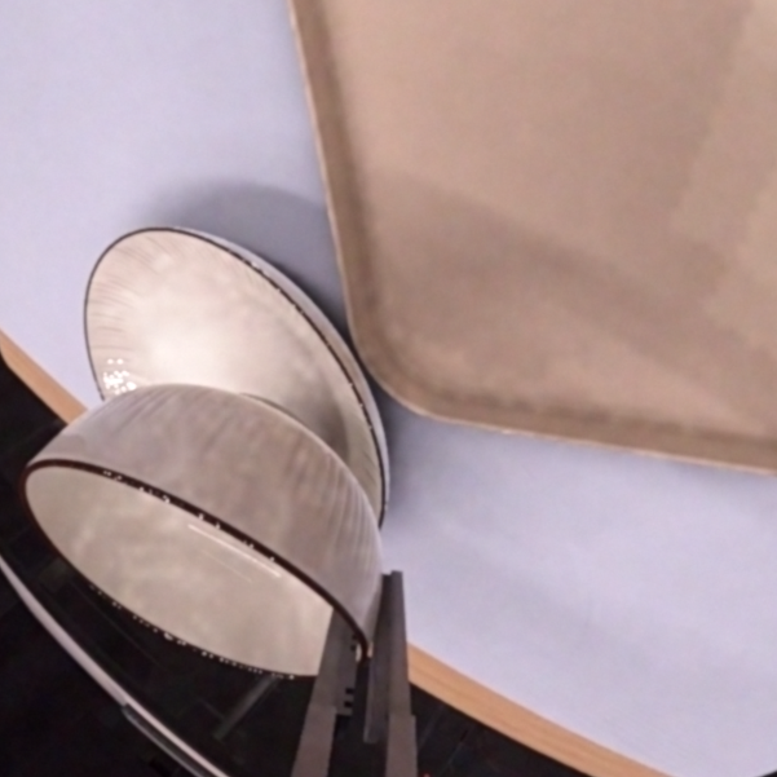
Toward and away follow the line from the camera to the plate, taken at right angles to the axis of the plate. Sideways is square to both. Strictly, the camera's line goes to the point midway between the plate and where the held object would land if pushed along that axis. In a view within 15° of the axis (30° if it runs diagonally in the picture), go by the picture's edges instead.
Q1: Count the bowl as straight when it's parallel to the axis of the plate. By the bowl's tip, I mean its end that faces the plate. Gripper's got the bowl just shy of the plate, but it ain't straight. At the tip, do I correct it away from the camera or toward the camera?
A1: Toward
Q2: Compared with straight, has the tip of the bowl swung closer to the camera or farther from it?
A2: farther
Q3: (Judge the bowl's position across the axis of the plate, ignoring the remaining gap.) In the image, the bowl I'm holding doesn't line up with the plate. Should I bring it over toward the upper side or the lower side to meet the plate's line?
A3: upper
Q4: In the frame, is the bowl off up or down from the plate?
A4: down
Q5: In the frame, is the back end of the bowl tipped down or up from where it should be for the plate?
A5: down
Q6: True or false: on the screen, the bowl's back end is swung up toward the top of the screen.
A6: False
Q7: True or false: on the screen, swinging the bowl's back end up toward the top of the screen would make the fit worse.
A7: False
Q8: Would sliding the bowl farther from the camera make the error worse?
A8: No
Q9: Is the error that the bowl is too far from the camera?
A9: No
